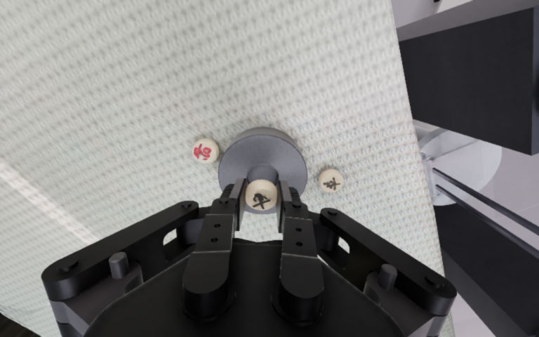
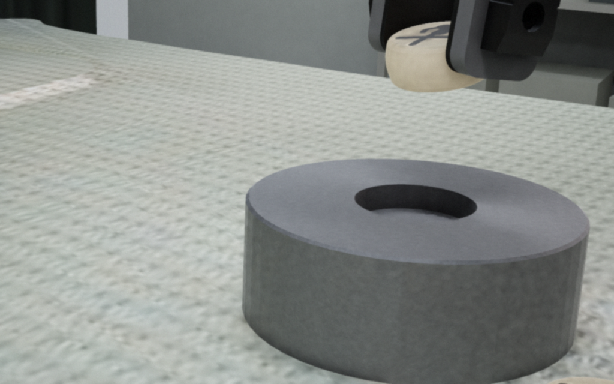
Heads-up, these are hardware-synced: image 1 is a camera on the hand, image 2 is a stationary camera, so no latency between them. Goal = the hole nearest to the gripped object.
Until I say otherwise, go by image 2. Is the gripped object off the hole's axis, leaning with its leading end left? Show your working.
Leading end at (440, 77)
10 mm back along its center line: (437, 36)
If it were straight, that would be at (444, 35)
The difference has a component of 7.1 px left
At about 4.29 px/mm, that's 7.1 / 4.29 = 1.7 mm
Its rear end leans asin(1.7 / 10) = 10° that way, so its leading end points right
Answer: No
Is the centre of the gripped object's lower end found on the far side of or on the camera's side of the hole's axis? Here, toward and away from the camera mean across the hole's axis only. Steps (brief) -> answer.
Image 2: leading end at (440, 77), hole at (415, 201)
Image 1: leading end at (261, 190), hole at (262, 178)
Let g be the gap along the axis, d the offset away from image 2's camera, and s the offset to the right in image 2
s ≈ 3.5 mm
In image 2 it looks 29.9 mm out along the axis: 0.96 g + 0.29 d = 29.9
In image 1 it looks -0.1 mm across the axis (right is positive): -0.78 d + 0.62 s = -0.1
Solving: g = 30.3 mm, d = 2.9 mm
Answer: Far side
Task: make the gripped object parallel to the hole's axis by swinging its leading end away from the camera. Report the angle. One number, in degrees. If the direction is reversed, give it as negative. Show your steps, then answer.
If it were straight, the gripped object would be seen about 80° from end-on
It's seen about 72° from end-on
Its rear end leans 80 - 72 = 8° towards the camera, so its leading end points away from the camera
Answer: -8
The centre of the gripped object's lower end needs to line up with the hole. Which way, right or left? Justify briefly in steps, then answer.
Leading end at (440, 77), hole at (415, 201)
Gap along the axis ≈ 30.3 mm
Pushed straight in, it lands at (430, 199)
Its miss has a component of 14.5 px right
Scale that way ≈ 4.1 px/mm
Offset = 14.5 / 4.1 = 3.5 mm
Answer: Left
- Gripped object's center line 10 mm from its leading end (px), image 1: (261, 199)
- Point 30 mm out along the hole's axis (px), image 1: (261, 195)
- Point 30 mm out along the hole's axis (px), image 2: (425, 80)
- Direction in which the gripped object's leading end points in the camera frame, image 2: [0.14, 0.91, 0.39]
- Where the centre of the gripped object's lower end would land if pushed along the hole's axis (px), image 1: (262, 173)
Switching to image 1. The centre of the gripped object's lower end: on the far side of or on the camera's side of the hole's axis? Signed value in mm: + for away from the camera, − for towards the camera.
-4.6
